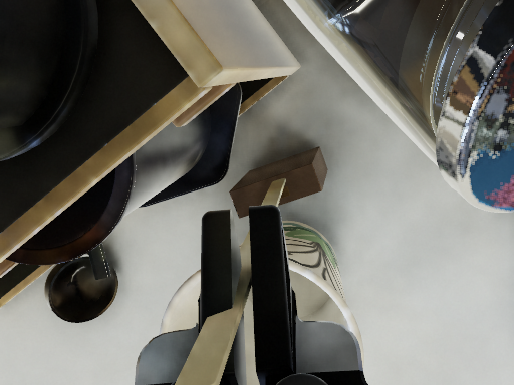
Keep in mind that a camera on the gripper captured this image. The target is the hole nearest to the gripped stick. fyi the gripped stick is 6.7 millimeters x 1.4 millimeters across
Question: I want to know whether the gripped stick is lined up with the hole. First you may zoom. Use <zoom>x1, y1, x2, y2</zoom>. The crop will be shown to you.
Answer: <zoom>230, 130, 340, 240</zoom>
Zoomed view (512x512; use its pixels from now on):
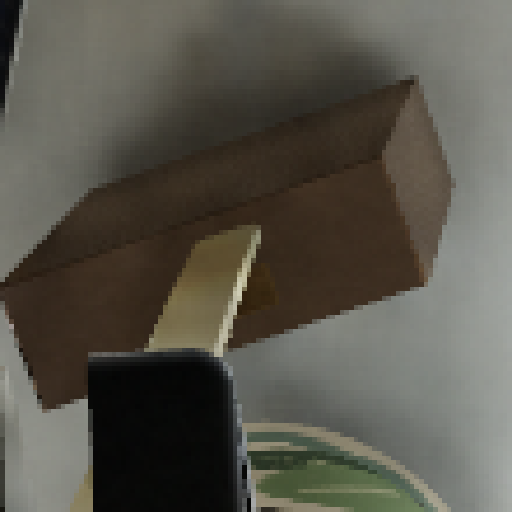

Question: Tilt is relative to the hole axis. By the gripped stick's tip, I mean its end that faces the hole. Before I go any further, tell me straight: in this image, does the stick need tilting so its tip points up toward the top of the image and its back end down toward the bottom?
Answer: Yes

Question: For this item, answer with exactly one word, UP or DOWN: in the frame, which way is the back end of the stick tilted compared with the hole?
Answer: UP

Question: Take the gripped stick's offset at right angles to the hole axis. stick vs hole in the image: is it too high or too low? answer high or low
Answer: high
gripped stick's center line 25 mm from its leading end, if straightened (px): [196, 288]
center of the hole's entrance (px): [227, 298]
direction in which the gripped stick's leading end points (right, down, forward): [0.09, -0.16, 0.98]
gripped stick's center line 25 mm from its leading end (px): [214, 275]
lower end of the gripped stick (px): [229, 237]
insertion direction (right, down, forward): [0.16, -0.21, 0.97]
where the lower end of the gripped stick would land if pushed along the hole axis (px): [232, 232]

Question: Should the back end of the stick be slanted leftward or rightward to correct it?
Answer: It should be slanted leftward.

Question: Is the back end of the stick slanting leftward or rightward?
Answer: It slants rightward.
